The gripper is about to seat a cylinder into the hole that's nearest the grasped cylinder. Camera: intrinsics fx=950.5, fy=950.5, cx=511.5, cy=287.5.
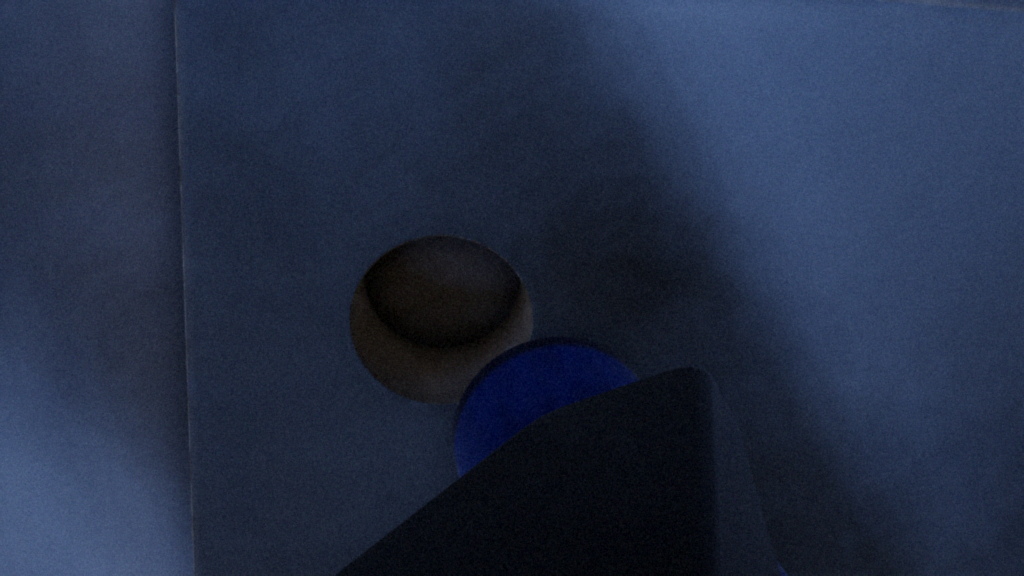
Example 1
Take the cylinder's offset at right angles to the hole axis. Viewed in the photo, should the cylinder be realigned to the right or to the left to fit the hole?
Left
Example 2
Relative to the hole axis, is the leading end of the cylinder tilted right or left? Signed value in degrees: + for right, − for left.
-7
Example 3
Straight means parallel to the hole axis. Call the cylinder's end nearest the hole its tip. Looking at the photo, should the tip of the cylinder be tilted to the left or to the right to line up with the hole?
To the right.
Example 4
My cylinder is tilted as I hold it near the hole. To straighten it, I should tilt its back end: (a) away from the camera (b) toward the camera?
a
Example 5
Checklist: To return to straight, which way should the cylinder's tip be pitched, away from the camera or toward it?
The tip should be pitched 2° toward the camera.
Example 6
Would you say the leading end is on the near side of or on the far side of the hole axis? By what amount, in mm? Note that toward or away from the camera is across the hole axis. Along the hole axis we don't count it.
4 mm to the far side
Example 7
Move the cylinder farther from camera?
No
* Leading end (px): (550,428)
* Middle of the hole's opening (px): (441,323)
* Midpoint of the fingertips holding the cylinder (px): (679,517)
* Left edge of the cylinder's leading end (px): (451,443)
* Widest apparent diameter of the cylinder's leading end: 199 px
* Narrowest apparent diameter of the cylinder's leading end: 176 px
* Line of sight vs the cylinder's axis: 29 degrees
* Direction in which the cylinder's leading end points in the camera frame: [-0.17, -0.30, 0.94]
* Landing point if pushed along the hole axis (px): (535,357)
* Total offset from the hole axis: 10 mm
